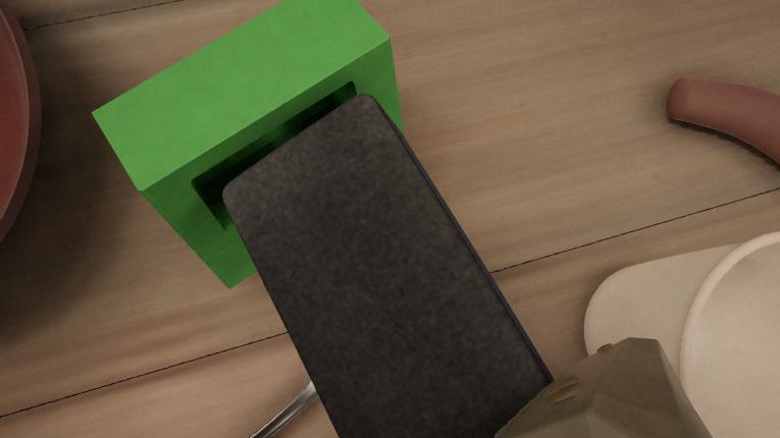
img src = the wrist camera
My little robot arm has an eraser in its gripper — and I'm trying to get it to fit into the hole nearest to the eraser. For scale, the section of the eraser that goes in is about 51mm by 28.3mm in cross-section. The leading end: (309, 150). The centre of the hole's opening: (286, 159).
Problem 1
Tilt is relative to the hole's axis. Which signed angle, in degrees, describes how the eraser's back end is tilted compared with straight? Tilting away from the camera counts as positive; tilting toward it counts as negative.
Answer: +7.3°

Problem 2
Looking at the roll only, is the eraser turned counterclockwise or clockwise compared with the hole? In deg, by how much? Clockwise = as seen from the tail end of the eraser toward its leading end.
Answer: 16.3° counterclockwise

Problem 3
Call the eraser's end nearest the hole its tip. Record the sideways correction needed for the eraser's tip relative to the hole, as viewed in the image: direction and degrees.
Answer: Left, 8.2°

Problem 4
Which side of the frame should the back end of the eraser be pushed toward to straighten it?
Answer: Right

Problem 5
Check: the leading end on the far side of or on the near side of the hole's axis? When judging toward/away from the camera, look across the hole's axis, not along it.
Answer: near side

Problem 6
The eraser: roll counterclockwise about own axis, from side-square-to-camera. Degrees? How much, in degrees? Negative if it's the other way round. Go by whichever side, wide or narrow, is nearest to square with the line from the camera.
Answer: 11.4

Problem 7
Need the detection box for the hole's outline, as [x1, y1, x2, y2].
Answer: [188, 79, 368, 231]

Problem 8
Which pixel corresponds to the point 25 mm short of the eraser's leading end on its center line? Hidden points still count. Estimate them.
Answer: (348, 221)

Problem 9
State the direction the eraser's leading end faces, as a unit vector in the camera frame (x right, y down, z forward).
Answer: [-0.48, -0.83, 0.30]

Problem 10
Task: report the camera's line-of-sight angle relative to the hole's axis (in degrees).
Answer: 55.9

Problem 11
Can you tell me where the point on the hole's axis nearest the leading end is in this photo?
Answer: (296, 172)

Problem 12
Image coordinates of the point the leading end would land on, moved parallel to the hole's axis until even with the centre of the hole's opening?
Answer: (299, 137)

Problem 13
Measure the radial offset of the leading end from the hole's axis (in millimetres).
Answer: 8.5
